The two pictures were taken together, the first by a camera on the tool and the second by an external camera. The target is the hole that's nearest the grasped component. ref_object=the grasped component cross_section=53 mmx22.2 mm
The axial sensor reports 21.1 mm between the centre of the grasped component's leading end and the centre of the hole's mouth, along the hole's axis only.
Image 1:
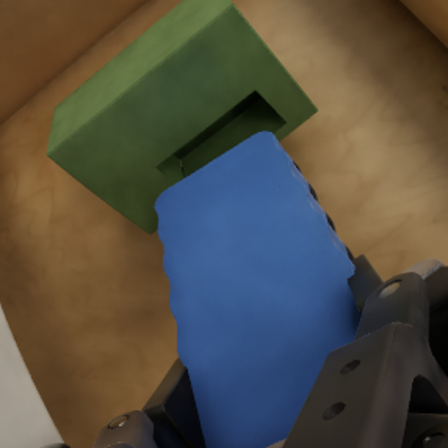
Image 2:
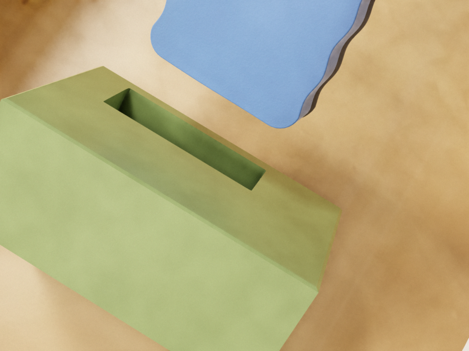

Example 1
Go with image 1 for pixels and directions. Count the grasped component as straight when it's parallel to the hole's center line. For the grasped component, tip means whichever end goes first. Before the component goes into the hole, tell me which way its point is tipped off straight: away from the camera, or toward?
Away

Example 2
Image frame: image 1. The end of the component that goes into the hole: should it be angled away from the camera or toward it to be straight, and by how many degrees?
Toward the camera, 1.6°

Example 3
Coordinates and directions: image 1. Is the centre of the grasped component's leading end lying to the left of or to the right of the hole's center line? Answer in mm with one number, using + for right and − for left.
-3.6

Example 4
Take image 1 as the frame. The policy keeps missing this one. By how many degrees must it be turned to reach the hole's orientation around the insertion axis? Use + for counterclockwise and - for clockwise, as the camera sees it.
5.8°

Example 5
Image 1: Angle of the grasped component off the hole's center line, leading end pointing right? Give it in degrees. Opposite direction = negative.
+1.0

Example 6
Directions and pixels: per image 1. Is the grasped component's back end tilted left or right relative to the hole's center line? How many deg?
left, 1.0°
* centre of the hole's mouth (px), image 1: [221, 145]
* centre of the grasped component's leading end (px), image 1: [225, 179]
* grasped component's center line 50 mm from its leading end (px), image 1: [259, 275]
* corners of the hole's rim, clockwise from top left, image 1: [154, 167], [256, 88], [287, 123], [189, 196]
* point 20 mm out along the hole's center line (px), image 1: [233, 174]
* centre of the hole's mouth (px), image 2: [186, 136]
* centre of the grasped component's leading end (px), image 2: [224, 86]
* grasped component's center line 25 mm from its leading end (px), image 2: [263, 14]
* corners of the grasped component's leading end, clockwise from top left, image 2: [147, 50], [177, 44], [297, 120], [277, 134]
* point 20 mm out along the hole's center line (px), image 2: [215, 83]
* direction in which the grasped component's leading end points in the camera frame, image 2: [-0.46, 0.80, 0.39]
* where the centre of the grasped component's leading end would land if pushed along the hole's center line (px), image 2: [194, 142]
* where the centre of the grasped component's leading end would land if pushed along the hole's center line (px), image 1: [213, 148]
